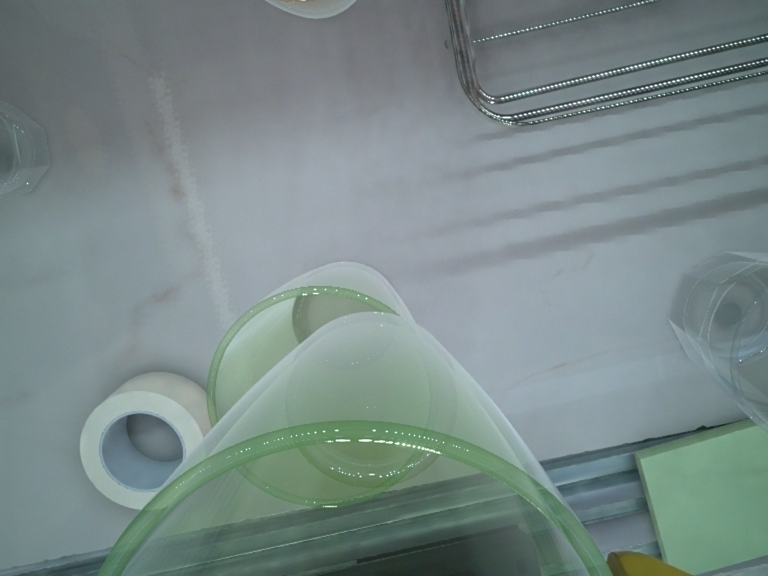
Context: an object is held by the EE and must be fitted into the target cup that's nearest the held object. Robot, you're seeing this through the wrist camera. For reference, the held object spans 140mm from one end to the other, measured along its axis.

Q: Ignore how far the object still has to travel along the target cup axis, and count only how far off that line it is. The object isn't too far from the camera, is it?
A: No, it isn't.
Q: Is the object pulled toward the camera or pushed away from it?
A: pulled
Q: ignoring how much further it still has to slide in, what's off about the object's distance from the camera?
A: it's too close
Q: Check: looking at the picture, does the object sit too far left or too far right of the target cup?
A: Too far right
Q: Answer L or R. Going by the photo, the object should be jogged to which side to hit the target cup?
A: L
